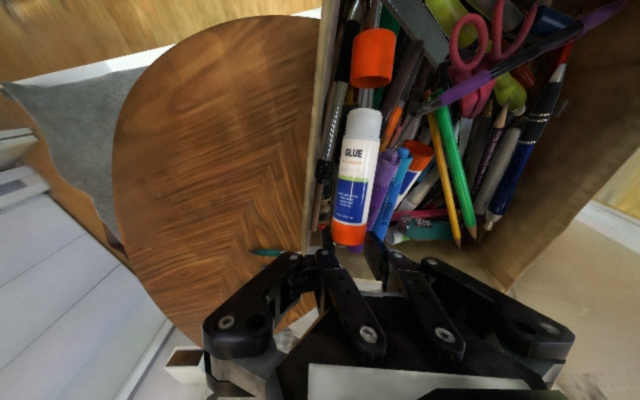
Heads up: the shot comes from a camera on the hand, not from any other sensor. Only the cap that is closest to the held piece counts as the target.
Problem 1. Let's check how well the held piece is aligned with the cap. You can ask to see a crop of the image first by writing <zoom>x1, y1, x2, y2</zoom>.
<zoom>270, 10, 510, 250</zoom>
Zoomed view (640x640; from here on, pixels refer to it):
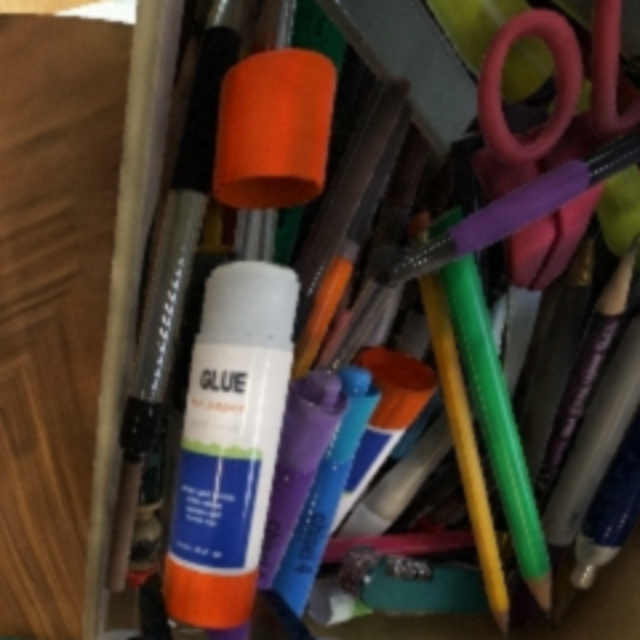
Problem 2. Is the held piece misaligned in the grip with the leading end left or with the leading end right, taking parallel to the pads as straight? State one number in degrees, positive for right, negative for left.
+1
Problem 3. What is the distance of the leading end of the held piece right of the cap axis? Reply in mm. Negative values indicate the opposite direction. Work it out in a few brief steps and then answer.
Leading end at [254, 271], cap at [266, 193]
Gap along the axis ≈ 19.0 mm
Pushed straight in, it lands at [260, 190]
Its miss has a component of 6.5 px left
Scale that way ≈ 4.0 px/mm
Offset = 6.5 / 4.0 = 1.6 mm
=> -1.6
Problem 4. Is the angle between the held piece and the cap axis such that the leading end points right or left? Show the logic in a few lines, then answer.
Leading end at [254, 271]
50 mm back along its center line: [230, 459]
If it were straight, that would be at [239, 459]
The difference has a component of 9.2 px left
At about 3.58 px/mm, that's 9.2 / 3.58 = 2.6 mm
Its tail end leans asin(2.6 / 50) = 3° that way, so its leading end points right
=> Right
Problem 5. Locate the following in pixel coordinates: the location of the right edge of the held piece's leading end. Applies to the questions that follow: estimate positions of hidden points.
[297, 273]
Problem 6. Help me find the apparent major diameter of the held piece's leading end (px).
86 px
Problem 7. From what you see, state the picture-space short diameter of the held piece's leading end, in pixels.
21 px
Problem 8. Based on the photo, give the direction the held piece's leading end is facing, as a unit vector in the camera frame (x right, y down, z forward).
[0.09, -0.98, -0.20]
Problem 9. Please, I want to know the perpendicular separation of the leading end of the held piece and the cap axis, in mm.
3.0 mm
